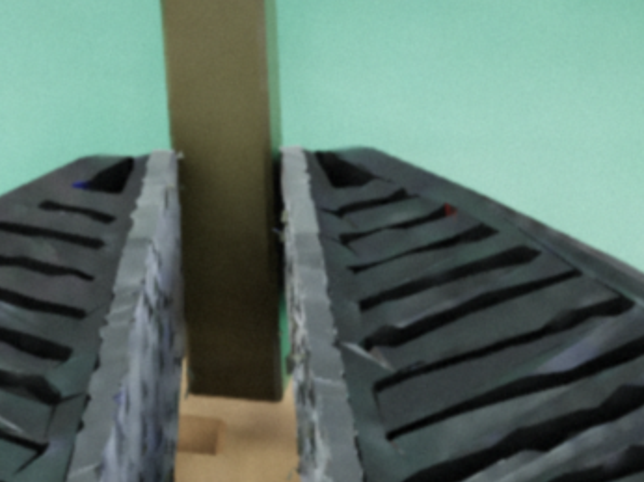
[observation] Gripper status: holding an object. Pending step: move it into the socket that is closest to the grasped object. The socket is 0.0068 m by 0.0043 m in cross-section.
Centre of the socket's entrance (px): [170, 431]
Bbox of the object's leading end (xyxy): [185, 369, 294, 407]
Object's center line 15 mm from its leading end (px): [227, 165]
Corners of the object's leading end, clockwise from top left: [201, 369], [294, 377], [281, 407], [185, 399]
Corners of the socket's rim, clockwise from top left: [119, 407], [227, 419], [223, 456], [111, 444]
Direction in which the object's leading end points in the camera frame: [0.04, 0.94, 0.35]
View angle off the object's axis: 58.5 deg
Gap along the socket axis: 3 mm
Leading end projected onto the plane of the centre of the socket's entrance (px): [235, 431]
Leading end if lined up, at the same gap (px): [174, 388]
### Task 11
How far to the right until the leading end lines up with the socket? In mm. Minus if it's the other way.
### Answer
-4
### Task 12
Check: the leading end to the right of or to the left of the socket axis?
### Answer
Right
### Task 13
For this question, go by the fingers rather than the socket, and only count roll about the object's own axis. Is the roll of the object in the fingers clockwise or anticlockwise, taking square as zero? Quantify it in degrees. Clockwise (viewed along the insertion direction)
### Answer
13.5 deg clockwise
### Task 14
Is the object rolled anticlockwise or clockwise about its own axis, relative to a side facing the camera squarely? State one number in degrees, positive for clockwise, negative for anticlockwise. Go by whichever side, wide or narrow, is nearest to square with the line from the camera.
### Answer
15.7
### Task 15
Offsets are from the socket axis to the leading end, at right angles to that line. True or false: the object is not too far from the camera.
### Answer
False
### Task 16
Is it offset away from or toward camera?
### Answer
Away
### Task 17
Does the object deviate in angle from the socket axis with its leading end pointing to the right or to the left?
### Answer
Right
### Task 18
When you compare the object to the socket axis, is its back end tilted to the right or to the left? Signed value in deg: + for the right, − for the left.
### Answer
-8.5
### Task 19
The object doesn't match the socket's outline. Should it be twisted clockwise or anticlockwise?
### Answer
anticlockwise
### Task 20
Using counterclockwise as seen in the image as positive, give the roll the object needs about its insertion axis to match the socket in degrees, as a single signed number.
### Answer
11.2
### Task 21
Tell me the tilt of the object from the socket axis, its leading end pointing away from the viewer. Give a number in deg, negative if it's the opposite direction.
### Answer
1.7
